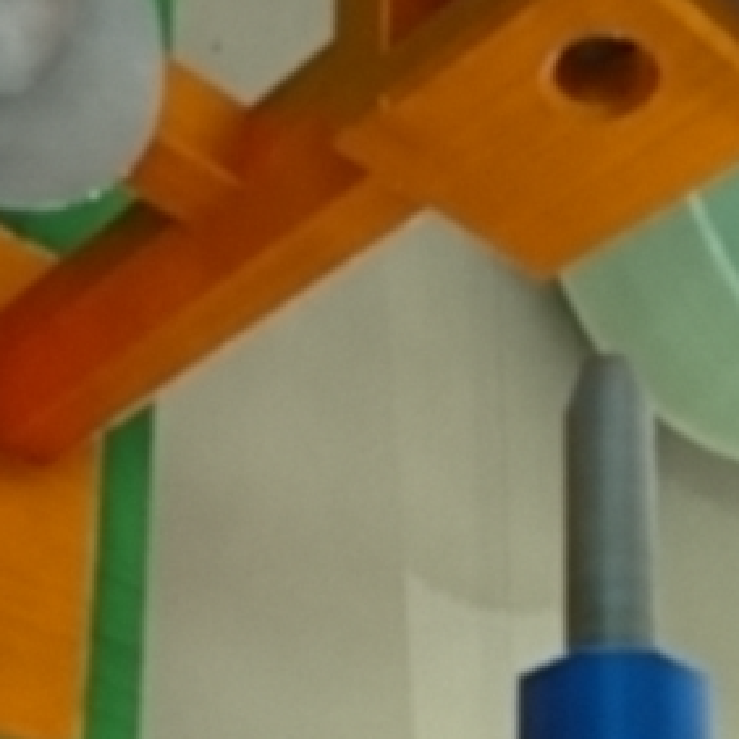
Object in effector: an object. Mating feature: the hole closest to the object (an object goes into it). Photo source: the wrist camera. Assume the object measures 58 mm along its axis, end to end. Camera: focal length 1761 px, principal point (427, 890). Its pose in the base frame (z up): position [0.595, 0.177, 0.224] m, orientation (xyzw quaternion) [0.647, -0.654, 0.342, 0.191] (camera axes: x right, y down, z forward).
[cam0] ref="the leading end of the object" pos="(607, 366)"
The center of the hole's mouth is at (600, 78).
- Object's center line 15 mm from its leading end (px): (609, 559)
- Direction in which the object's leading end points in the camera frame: [0.02, -0.94, 0.33]
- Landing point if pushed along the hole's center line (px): (603, 131)
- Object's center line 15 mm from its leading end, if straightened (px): (610, 567)
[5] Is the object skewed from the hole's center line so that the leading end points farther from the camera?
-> Yes
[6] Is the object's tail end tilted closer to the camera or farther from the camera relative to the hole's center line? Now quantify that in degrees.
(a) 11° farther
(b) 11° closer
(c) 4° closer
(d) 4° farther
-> c
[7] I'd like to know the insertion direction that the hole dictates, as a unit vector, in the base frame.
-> [0.99, -0.13, 0.02]
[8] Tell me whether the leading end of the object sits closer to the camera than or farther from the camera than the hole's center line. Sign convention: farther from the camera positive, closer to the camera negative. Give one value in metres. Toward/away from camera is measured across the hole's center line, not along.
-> 0.005
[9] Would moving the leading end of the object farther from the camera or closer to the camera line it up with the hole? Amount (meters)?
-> 0.005 m closer
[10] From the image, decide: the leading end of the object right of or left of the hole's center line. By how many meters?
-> 0.000 m
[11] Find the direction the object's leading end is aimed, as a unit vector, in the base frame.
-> [0.98, -0.18, -0.03]
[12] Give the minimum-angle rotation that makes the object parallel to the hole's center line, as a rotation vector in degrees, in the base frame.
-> [0, -2, 3]
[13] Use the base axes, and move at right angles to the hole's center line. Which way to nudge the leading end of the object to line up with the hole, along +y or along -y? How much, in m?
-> 0.004 m +y
